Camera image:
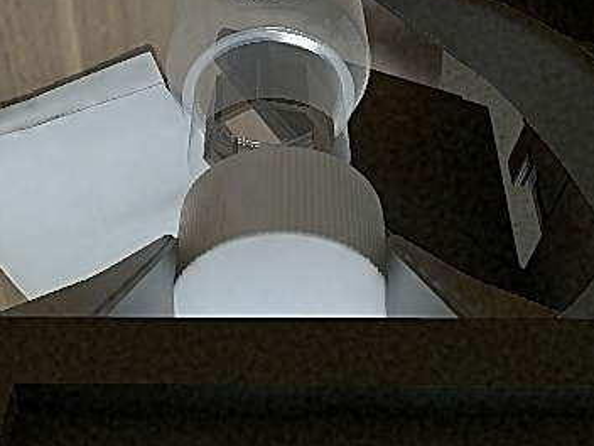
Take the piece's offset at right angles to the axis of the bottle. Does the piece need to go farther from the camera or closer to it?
Closer to the camera, by 2.0 mm.
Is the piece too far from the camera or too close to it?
Too far from the camera, by 2.0 mm.
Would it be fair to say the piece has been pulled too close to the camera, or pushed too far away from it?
pushed
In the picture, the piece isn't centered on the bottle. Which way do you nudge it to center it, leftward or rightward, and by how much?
Leftward, 2.4 mm
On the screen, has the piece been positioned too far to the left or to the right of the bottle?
It has been positioned too far to the right.
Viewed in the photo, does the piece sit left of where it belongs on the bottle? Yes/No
No
